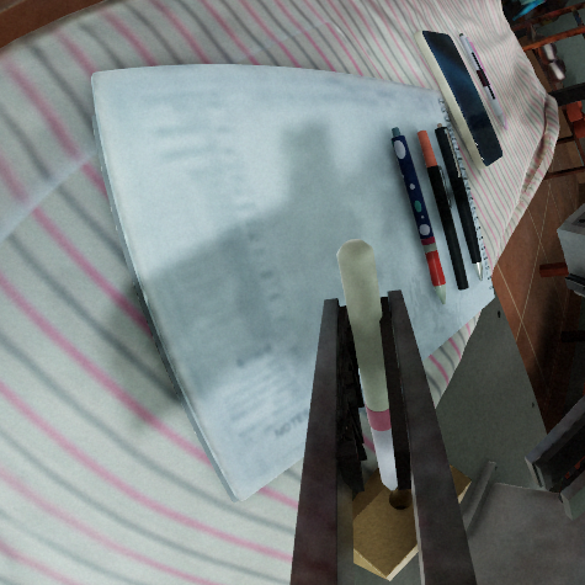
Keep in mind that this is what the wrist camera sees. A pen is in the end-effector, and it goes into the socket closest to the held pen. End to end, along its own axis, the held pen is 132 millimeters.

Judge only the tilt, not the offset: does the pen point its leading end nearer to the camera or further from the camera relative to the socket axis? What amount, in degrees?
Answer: nearer, 7 degrees
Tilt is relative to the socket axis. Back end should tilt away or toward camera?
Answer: toward
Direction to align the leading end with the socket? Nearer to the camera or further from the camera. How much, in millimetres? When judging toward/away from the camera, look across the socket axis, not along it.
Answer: nearer, 5.7 mm
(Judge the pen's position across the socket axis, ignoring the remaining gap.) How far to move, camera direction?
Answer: 5.7 mm toward the camera.
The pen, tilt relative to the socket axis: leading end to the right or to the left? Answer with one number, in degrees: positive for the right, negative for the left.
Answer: +1
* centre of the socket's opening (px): (400, 499)
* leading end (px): (392, 487)
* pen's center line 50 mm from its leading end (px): (385, 437)
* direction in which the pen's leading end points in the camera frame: [0.15, 0.75, 0.65]
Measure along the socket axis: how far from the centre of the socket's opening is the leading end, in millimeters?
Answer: Hard to tell from nearly end-on: about 0 to 5 mm. A look from the side would help.
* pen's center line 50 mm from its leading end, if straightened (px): (388, 450)
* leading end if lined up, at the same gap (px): (400, 498)
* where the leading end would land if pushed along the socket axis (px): (392, 488)
